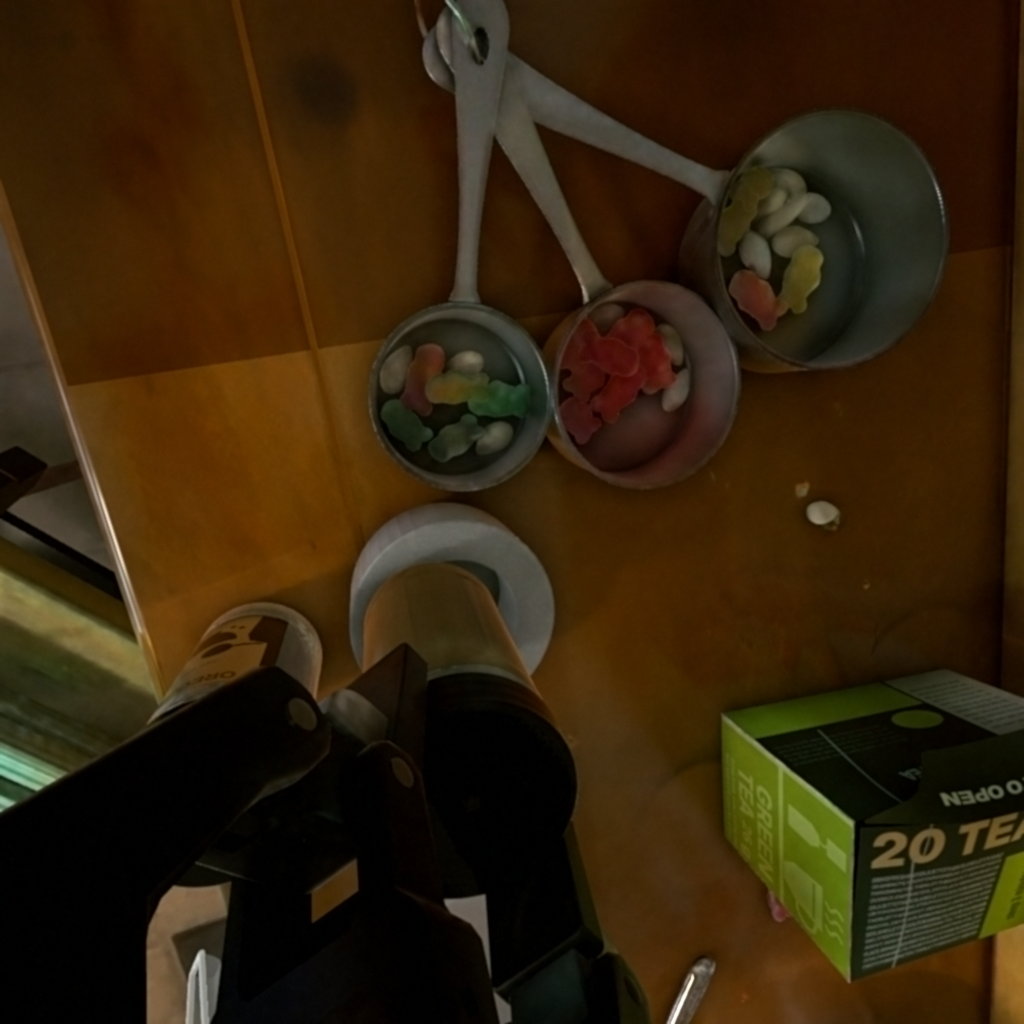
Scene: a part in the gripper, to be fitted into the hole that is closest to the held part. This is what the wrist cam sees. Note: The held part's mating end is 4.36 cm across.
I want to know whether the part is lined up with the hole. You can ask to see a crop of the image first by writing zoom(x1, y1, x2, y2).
zoom(260, 460, 670, 870)
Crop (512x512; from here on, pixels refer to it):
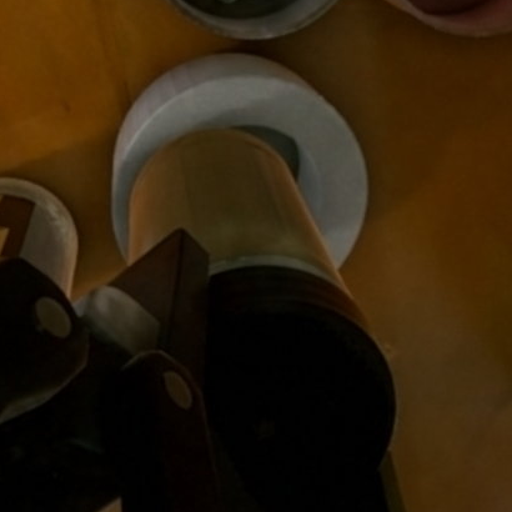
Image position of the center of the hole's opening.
(245, 202)
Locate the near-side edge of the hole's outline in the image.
(219, 130)
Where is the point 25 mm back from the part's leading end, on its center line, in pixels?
(223, 245)
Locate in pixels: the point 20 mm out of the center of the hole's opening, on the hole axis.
(256, 230)
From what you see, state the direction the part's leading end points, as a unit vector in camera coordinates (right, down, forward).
[-0.21, -0.23, 0.95]
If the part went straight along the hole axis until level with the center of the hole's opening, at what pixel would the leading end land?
(211, 196)
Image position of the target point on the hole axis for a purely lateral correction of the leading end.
(247, 208)
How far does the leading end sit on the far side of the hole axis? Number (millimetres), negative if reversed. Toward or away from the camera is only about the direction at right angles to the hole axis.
-5
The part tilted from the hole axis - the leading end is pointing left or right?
Right
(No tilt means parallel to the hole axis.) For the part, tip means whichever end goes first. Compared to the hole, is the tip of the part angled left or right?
Right.
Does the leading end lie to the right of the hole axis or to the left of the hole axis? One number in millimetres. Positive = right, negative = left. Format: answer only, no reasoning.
-8
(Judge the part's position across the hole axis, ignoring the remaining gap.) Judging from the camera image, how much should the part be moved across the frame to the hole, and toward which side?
8 mm toward the right
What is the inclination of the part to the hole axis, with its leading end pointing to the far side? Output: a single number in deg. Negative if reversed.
-2
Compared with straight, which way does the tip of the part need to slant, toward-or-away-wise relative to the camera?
Away from the camera
